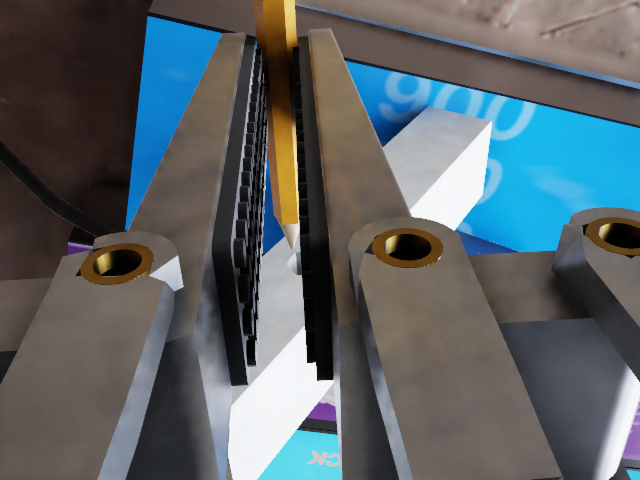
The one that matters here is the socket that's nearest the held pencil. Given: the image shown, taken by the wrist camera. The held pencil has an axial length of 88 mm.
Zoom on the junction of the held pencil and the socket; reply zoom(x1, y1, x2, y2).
zoom(160, 100, 340, 280)
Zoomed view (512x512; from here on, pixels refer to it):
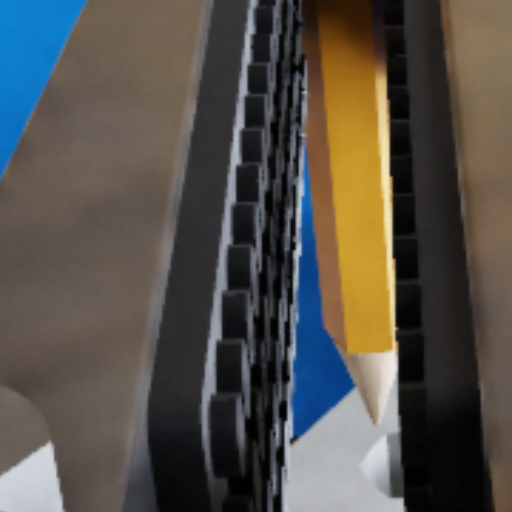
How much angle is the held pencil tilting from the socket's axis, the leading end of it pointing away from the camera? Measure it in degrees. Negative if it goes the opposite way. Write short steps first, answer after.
If it were straight, the held pencil would be seen about 52° from end-on
It's seen about 43° from end-on
Its tail end leans 52 - 43 = 9° nearer to the camera, so its leading end points further from the camera
Final answer: 9
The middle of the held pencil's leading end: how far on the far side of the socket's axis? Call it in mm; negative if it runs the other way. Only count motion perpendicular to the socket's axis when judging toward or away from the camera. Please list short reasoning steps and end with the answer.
Leading end at [376, 423], socket at [417, 463]
Gap along the axis ≈ 2.1 mm
Pushed straight in, it lands at [378, 441]
Its miss has a component of 25.2 px further from the camera
Scale that way ≈ 7.08 px/mm
Offset = 25.2 / 7.08 = 3.6 mm
Final answer: 3.6
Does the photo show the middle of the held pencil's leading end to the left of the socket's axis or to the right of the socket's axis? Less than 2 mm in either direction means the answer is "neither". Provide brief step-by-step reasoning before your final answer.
Leading end at [376, 423], socket at [417, 463]
Gap along the axis ≈ 2.1 mm
Pushed straight in, it lands at [378, 441]
Its miss has a component of 38.2 px to the left
Scale that way ≈ 11.28 px/mm
Offset = 38.2 / 11.28 = 3.4 mm
Final answer: Left
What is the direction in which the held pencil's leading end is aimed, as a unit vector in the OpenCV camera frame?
[0.02, 0.69, 0.72]
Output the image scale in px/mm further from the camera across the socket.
7.2
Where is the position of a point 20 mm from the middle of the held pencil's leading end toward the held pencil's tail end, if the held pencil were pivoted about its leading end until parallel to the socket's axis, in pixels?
[361, 232]
